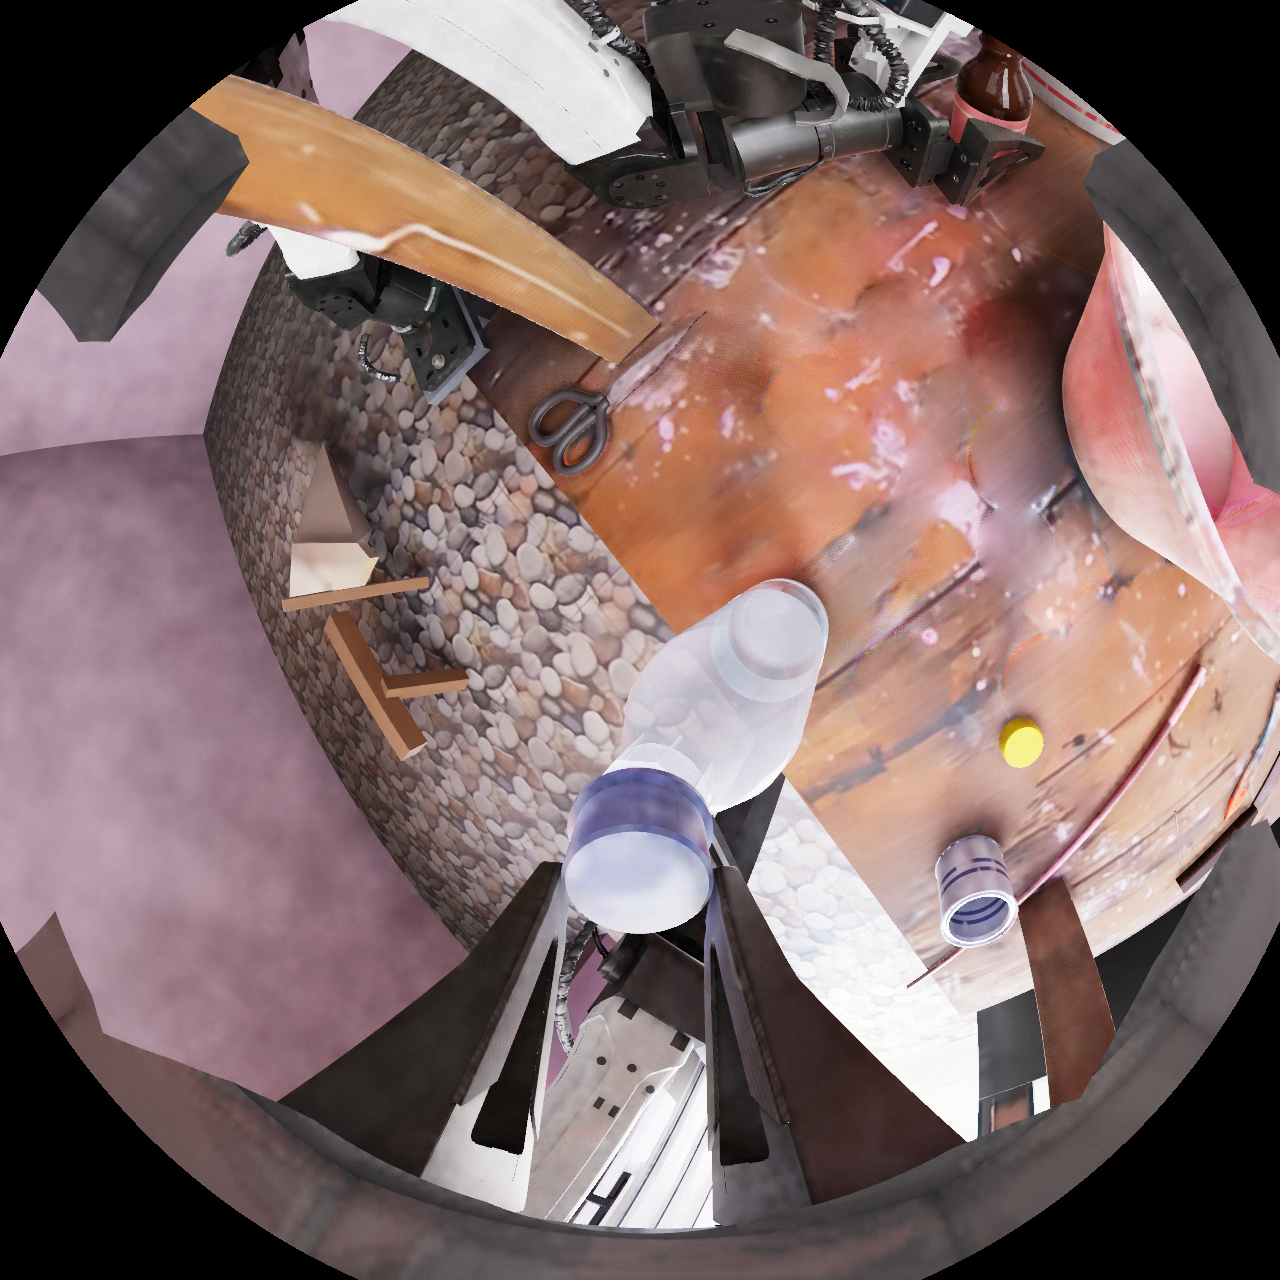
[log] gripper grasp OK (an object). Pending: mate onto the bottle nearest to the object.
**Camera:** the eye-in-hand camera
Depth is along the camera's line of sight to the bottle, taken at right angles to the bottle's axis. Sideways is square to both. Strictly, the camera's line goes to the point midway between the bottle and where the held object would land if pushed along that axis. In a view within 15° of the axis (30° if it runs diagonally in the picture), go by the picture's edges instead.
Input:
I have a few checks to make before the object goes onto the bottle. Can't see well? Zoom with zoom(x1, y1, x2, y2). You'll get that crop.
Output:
zoom(510, 660, 790, 940)
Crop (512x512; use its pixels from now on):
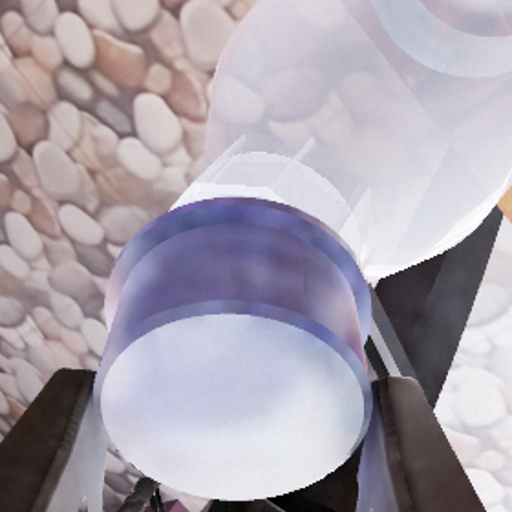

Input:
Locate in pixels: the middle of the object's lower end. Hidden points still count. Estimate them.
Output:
(238, 309)

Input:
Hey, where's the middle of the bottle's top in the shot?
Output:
(245, 270)

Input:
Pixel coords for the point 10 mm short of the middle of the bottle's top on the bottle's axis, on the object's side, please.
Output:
(211, 311)

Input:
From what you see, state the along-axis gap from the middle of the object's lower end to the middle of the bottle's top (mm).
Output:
7.3 mm

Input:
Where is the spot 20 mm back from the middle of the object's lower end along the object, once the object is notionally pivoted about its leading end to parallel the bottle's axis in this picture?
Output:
(161, 406)

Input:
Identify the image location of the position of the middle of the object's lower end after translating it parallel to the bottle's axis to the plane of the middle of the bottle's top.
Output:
(261, 279)

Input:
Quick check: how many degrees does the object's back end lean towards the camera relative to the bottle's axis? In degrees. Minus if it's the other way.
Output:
13

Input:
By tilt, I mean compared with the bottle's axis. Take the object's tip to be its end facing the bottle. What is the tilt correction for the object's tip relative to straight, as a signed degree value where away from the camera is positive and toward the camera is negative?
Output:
-13°
